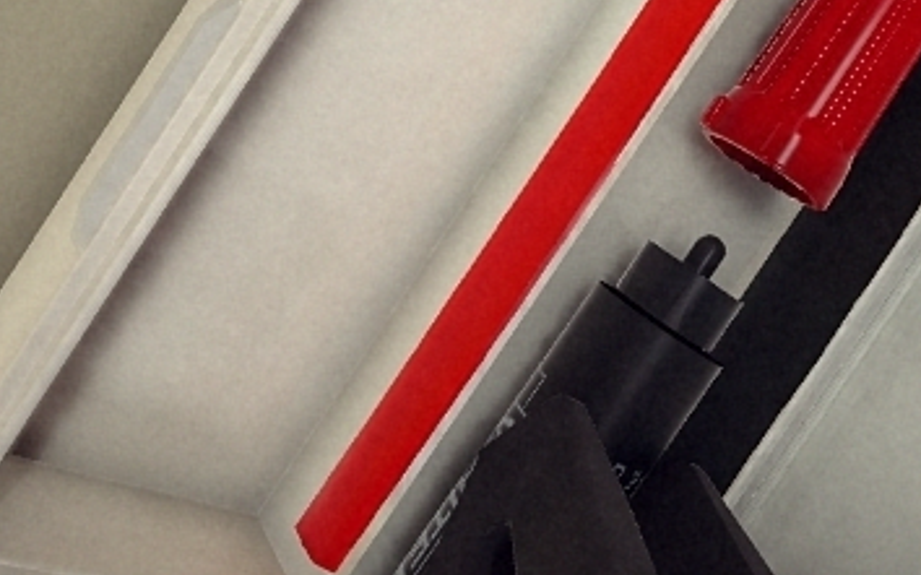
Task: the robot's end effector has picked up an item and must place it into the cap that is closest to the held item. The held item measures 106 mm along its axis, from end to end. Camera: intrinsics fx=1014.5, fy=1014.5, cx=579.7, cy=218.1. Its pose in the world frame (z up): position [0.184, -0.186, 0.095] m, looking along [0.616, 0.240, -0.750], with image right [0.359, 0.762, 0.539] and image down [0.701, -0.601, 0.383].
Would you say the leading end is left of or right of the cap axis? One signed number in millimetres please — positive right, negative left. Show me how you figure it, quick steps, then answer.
Leading end at (718, 237), cap at (760, 170)
Gap along the axis ≈ 9.7 mm
Pushed straight in, it lands at (764, 170)
Its miss has a component of 3.1 px right
Scale that way ≈ 8.32 px/mm
Offset = 3.1 / 8.32 = 0.4 mm
Answer: 0.4
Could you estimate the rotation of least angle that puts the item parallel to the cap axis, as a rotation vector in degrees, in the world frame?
[0, 0, 0]
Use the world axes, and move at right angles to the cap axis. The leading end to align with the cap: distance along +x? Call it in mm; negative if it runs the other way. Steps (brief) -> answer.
Move right ≈ -0.4 mm, along [0.61, 0.26, 0.75]
Move farther from the camera ≈ 1.9 mm, along [0.69, 0.29, -0.67]
x: -0.4 × 0.61 + 1.9 × 0.69 = 1.1 mm
Answer: 1.1
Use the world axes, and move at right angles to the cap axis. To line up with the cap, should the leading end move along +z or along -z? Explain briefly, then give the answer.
Move right ≈ -0.4 mm, along [0.61, 0.26, 0.75]
Move farther from the camera ≈ 1.9 mm, along [0.69, 0.29, -0.67]
z: -0.4 × 0.75 + 1.9 × -0.67 = -1.6 mm
Answer: -z
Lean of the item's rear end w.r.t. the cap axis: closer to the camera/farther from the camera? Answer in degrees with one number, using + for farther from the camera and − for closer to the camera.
0
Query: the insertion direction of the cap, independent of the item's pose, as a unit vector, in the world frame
[-0.39, 0.92, 0.00]
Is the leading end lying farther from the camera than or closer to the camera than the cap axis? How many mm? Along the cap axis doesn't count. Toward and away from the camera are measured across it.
Hard to tell from this view: probably between 10.0 mm closer and 1.0 mm farther. I'd look again from closer, or from another side.
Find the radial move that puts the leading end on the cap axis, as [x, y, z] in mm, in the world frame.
[1.1, 0.5, -1.6]
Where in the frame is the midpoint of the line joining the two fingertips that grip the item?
(594, 455)
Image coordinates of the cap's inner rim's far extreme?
(756, 175)
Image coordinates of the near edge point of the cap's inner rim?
(765, 163)
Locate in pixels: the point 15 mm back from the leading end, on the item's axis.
(648, 339)
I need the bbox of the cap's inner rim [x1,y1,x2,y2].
[709, 135, 813, 204]
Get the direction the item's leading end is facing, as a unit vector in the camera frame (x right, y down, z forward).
[0.57, -0.82, -0.02]
